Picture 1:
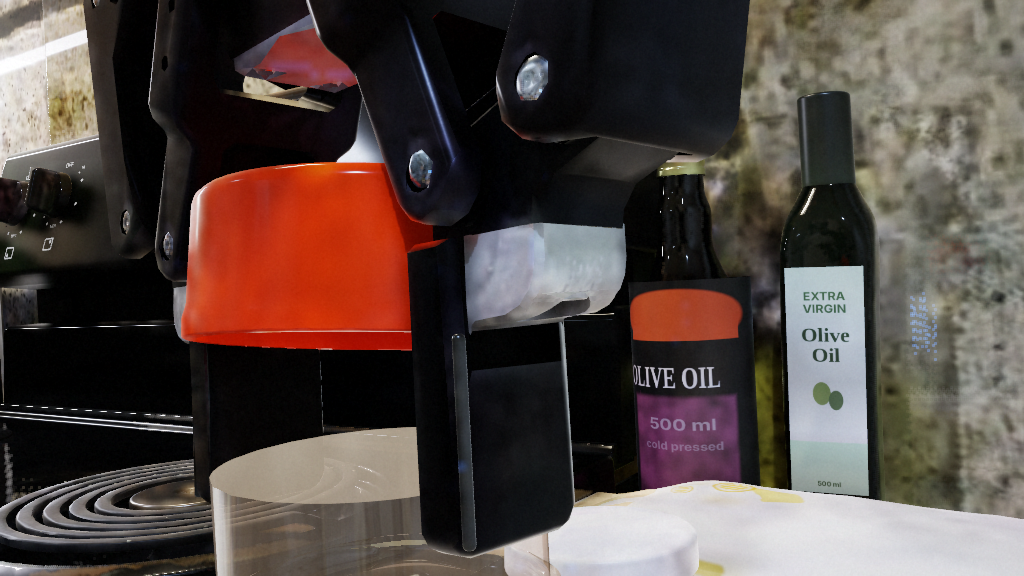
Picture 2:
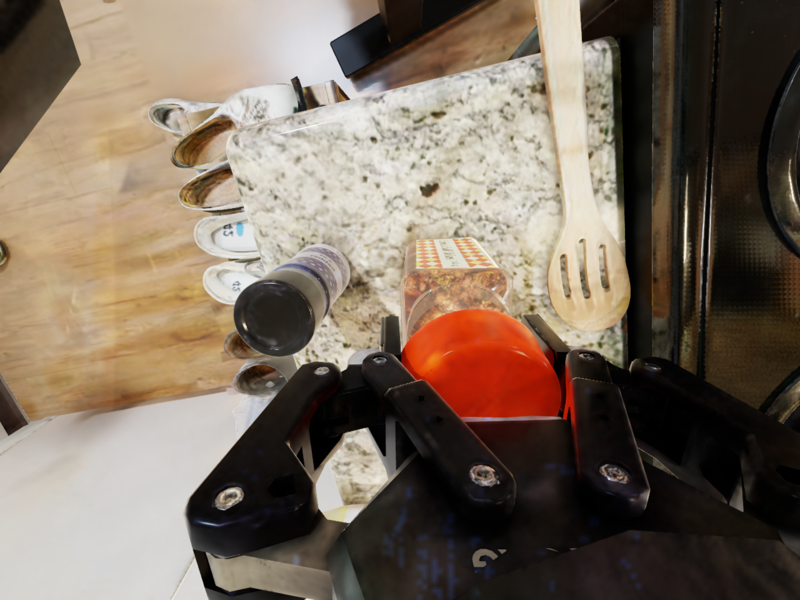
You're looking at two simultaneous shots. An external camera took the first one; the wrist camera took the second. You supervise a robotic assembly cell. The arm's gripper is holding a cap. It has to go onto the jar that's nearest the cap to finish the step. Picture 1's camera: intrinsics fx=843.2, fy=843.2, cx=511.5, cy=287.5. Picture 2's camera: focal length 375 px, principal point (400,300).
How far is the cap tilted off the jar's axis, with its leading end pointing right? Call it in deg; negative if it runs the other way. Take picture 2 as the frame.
-1
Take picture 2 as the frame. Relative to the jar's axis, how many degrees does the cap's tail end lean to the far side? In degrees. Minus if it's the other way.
7
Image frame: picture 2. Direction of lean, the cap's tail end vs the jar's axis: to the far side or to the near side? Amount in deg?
far side, 7 degrees
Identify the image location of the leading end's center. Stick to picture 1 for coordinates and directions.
(377,343)
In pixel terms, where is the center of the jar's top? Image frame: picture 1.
(380,456)
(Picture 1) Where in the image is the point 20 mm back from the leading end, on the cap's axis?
(379,217)
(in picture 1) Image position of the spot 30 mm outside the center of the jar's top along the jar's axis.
(370,264)
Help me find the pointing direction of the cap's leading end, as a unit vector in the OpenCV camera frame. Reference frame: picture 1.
[0.00, 0.99, -0.11]
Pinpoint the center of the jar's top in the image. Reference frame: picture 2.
(464,352)
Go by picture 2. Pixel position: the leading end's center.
(468,372)
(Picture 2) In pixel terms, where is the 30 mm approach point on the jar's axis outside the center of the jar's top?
(475,389)
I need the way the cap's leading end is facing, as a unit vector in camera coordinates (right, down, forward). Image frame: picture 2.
[-0.02, -0.43, 0.90]
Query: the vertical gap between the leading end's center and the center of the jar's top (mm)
17.6 mm
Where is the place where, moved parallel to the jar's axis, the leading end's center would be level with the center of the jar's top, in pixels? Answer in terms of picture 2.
(463,352)
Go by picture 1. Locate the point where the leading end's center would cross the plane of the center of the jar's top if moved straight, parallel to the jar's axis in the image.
(383,456)
